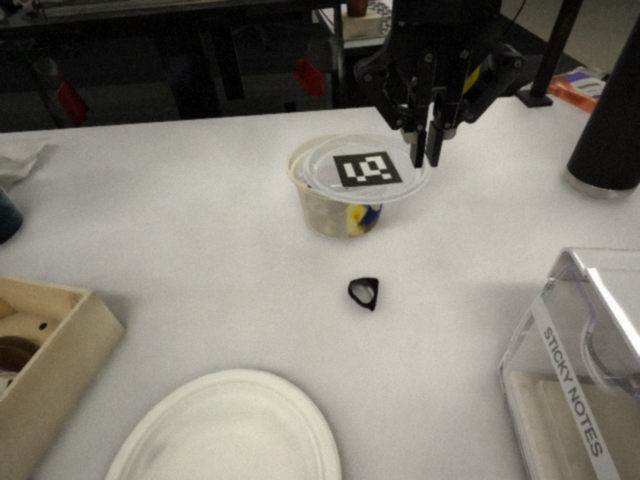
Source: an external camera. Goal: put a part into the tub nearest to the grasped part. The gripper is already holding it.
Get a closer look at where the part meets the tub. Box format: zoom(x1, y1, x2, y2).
zoom(220, 70, 500, 350)
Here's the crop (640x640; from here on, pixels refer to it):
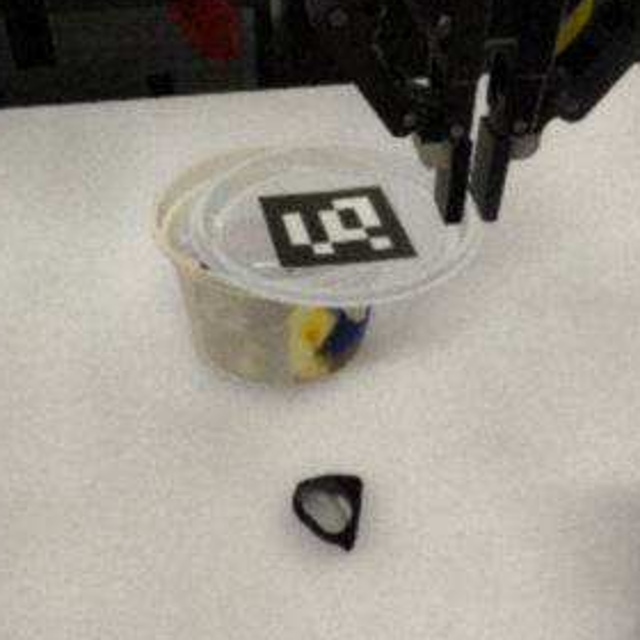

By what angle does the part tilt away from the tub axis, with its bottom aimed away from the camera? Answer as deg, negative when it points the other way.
-1

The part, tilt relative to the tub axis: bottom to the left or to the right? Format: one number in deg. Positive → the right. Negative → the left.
0

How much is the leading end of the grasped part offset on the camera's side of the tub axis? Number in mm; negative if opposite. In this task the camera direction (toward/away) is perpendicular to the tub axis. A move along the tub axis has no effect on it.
25.5

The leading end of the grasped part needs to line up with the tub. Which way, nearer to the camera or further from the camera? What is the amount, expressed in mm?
further, 25.5 mm
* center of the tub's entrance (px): (277, 206)
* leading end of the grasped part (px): (333, 231)
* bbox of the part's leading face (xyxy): [210, 169, 459, 308]
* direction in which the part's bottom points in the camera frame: [0.06, 0.72, 0.69]
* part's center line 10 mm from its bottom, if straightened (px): (333, 210)
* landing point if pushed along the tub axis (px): (332, 238)
